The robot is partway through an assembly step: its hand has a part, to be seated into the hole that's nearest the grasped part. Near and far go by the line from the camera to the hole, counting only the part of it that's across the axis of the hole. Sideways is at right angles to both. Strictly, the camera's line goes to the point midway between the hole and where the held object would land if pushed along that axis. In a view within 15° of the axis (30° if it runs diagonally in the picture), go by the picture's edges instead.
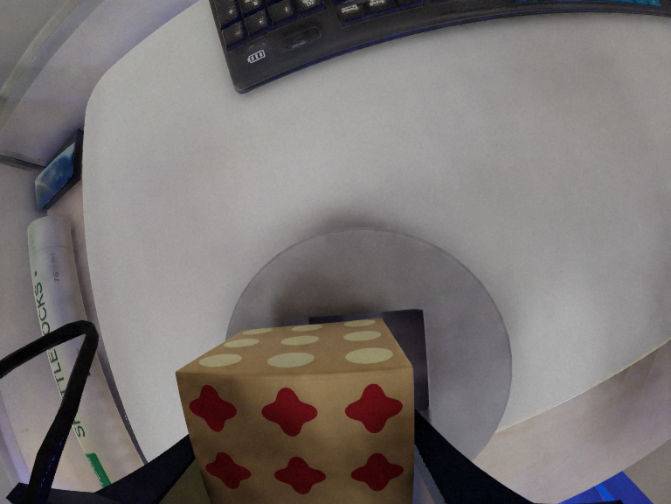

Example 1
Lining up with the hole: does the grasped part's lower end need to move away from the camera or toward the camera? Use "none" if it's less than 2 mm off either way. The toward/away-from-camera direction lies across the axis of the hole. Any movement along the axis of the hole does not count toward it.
Toward
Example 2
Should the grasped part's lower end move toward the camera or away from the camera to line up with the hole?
Toward
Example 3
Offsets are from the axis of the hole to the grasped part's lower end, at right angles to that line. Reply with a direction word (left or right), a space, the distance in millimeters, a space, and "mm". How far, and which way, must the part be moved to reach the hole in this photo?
right 12.2 mm
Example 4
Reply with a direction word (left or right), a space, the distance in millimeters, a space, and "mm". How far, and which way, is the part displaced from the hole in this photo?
left 12.2 mm
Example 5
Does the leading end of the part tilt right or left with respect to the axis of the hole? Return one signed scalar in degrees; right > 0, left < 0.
-12
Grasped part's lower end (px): (318, 389)
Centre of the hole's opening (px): (357, 384)
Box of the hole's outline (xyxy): [281, 306, 432, 442]
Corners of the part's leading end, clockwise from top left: (242, 328), (381, 316), (390, 438), (264, 445)
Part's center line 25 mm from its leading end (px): (312, 417)
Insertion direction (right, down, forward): [0.24, 0.06, 0.97]
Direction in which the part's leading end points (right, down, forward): [0.03, 0.03, 1.00]
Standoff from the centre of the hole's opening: 6.5 mm
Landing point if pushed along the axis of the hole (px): (322, 384)
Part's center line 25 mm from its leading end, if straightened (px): (296, 414)
